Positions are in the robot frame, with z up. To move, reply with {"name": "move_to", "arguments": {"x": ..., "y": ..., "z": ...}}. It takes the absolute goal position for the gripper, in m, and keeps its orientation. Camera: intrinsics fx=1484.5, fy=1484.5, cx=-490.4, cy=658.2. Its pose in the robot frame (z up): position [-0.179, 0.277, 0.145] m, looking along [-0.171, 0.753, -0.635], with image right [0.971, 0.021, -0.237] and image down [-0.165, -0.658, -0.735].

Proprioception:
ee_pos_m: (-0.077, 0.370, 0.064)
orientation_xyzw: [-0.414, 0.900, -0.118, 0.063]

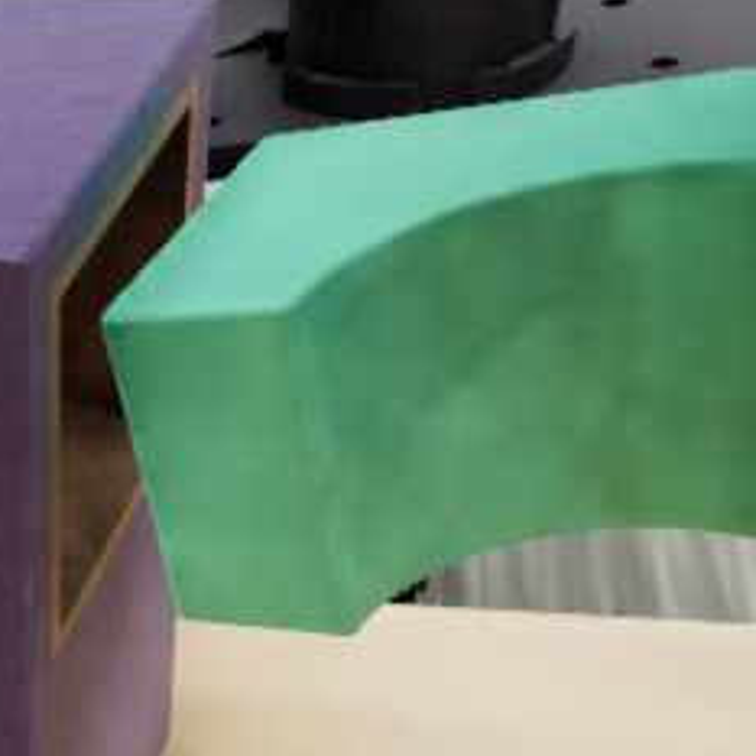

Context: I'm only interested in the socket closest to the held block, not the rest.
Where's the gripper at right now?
(-0.077, 0.370, 0.064)
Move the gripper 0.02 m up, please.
{"name": "move_to", "arguments": {"x": -0.077, "y": 0.370, "z": 0.084}}
